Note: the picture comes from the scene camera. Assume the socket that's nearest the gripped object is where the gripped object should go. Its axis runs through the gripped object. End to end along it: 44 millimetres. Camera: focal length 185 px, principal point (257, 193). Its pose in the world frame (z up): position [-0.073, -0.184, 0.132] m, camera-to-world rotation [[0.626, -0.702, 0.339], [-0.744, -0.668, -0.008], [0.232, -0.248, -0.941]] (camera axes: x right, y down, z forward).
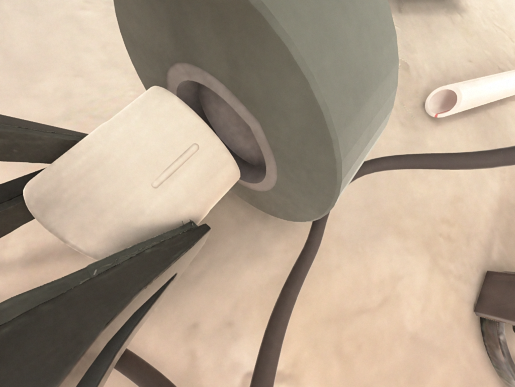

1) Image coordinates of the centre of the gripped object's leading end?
(200, 138)

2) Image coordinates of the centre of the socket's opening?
(220, 141)

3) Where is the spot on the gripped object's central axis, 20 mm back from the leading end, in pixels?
(159, 176)

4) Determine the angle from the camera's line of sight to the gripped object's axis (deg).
78

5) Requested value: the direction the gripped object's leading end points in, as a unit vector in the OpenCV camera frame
[0.65, -0.73, 0.21]

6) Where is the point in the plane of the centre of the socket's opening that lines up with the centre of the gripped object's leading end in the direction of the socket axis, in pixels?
(208, 132)

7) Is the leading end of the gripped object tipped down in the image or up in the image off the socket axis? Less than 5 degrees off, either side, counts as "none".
none

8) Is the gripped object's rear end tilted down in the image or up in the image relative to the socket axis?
Down

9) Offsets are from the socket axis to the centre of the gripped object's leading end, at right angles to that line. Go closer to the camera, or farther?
Closer.

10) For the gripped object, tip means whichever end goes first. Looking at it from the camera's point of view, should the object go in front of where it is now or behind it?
front

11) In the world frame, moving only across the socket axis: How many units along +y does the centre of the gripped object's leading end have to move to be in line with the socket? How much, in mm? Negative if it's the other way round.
-6.1

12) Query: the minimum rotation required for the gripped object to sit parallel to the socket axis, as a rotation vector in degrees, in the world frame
[0, 8, 0]

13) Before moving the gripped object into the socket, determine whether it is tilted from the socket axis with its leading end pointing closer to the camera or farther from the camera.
Closer

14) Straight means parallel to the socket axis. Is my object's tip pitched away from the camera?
No.

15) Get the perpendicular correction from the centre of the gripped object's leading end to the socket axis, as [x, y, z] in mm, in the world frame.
[0.0, -6.1, 1.1]

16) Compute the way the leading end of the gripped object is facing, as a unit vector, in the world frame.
[0.99, 0.00, 0.13]
